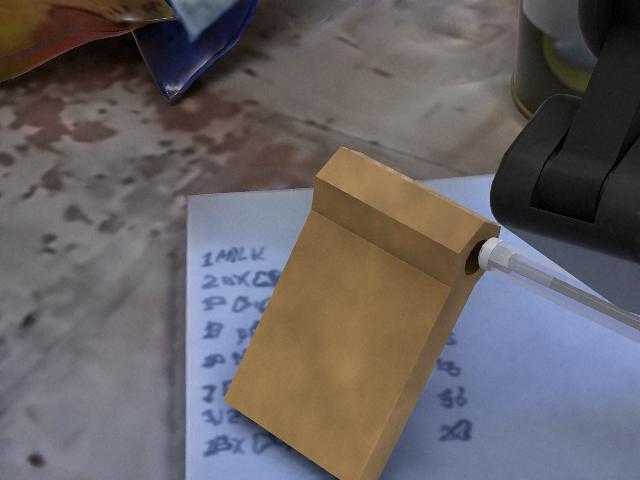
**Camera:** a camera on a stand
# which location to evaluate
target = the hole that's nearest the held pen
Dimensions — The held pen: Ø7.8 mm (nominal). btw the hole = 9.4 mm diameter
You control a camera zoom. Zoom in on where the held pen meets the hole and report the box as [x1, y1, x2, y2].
[430, 190, 620, 380]
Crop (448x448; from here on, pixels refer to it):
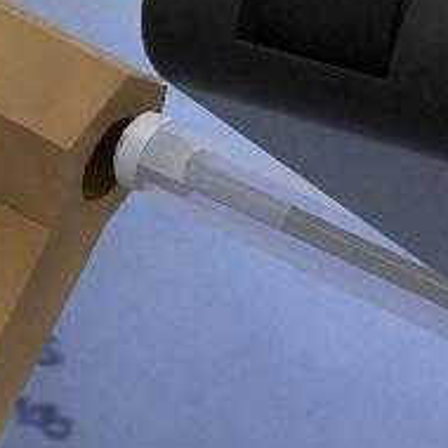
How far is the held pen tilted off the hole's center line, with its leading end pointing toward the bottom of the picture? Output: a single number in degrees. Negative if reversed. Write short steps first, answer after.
Leading end at (131, 145)
30 mm back along its center line: (399, 270)
If it were straight, that would be at (392, 285)
The difference has a component of 15.8 px toward the top of the picture
At about 10.7 px/mm, that's 15.8 / 10.7 = 1.5 mm
Its back end leans asin(1.5 / 30) = 3° that way, so its leading end points toward the bottom of the picture
=> 3
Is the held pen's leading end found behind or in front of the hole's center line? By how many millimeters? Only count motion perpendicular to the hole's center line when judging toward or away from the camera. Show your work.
Leading end at (131, 145), hole at (110, 159)
Gap along the axis ≈ 2.6 mm
Pushed straight in, it lands at (109, 133)
Its miss has a component of 12.5 px toward the viewer
Scale that way ≈ 4.07 px/mm
Offset = 12.5 / 4.07 = 3.1 mm
=> 3.1 mm in front
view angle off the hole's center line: 66°
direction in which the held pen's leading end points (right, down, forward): [-0.78, -0.39, 0.50]
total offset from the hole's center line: 3.8 mm
